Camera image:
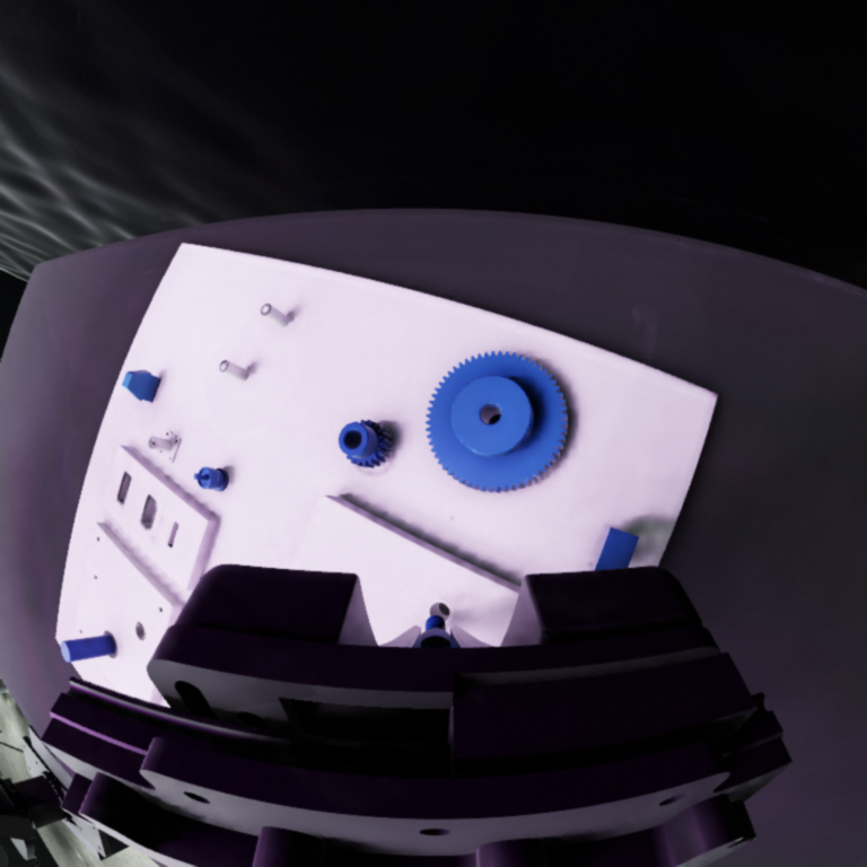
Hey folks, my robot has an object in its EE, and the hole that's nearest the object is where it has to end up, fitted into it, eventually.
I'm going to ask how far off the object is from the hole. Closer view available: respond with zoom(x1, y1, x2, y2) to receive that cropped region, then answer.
zoom(370, 550, 490, 670)
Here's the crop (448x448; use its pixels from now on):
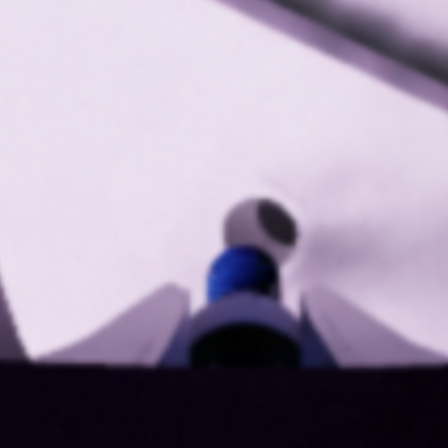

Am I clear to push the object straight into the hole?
Not yet. Swing the object's rear end 17° left and 7° up in the image, pivoting on its leading end. Shift the object 1 mm left and 3 mm up in the image. Then guide it straight in.

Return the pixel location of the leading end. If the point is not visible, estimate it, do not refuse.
[243, 277]

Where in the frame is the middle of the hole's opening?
[260, 234]

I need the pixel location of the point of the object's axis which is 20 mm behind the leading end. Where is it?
[244, 348]

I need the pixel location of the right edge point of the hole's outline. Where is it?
[297, 236]

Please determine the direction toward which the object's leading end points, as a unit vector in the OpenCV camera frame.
[0.00, 0.06, 1.00]

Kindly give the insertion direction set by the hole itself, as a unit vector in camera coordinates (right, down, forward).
[0.29, 0.18, 0.94]

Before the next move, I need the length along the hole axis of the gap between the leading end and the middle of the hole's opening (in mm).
9 mm

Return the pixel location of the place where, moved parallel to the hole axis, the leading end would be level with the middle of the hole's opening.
[266, 259]
